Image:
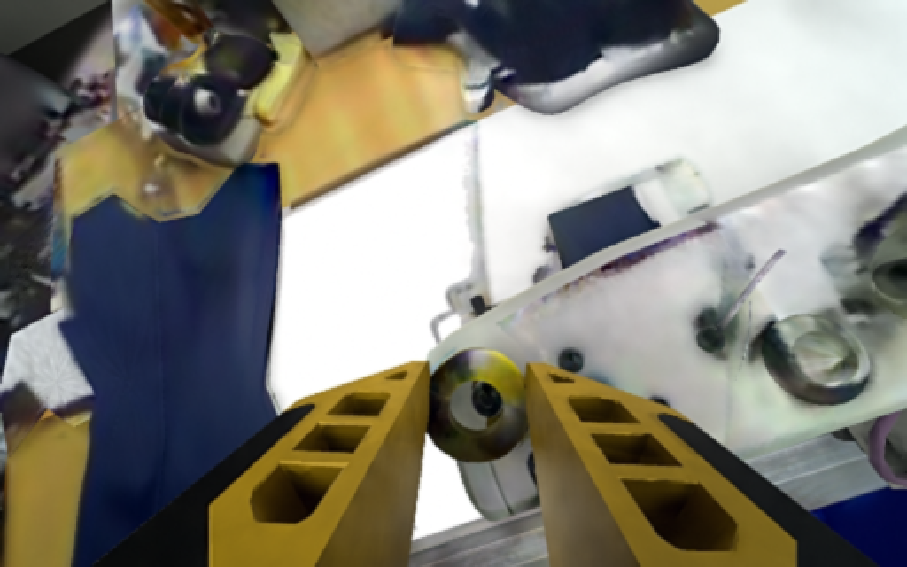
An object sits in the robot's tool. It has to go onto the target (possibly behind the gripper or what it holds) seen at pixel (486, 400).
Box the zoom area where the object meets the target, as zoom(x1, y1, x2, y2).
zoom(330, 280, 540, 490)
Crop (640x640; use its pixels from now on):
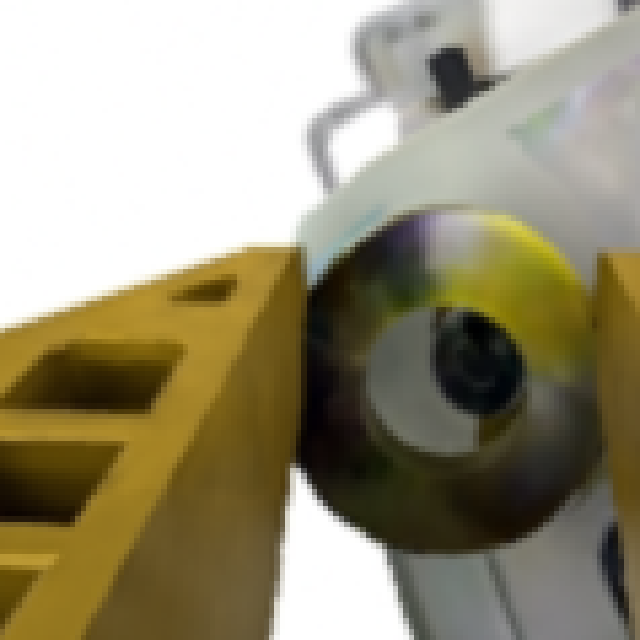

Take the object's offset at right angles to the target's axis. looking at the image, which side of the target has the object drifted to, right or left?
left

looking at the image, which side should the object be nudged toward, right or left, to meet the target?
right

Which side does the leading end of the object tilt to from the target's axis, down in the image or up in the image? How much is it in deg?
up, 12°

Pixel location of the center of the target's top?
(478,365)

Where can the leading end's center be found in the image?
(442,369)

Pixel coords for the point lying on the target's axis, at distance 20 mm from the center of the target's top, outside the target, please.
(466,403)

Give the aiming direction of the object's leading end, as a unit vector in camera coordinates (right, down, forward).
[0.09, 0.01, 1.00]

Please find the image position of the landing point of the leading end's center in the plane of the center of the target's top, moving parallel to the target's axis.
(446,362)
